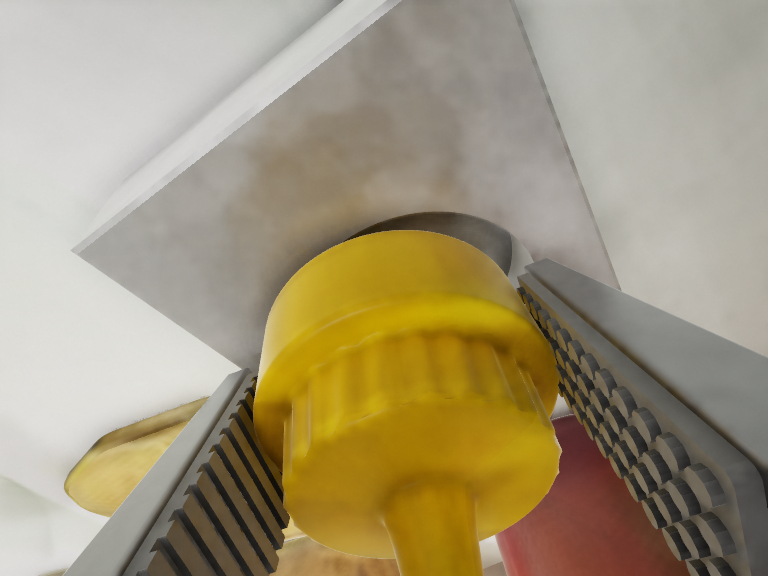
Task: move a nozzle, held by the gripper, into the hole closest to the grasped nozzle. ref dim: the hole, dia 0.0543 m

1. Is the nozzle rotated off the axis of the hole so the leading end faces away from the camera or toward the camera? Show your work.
If it were straight, the nozzle would be seen about 46° from end-on
It's seen about 43° from end-on
Its rear end leans 46 - 43 = 3° toward the camera, so its leading end points away from the camera
=> away
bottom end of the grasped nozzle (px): x=394, y=341
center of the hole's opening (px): x=420, y=320
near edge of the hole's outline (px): x=397, y=216
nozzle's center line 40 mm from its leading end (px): x=435, y=534
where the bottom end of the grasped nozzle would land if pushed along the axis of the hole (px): x=391, y=325
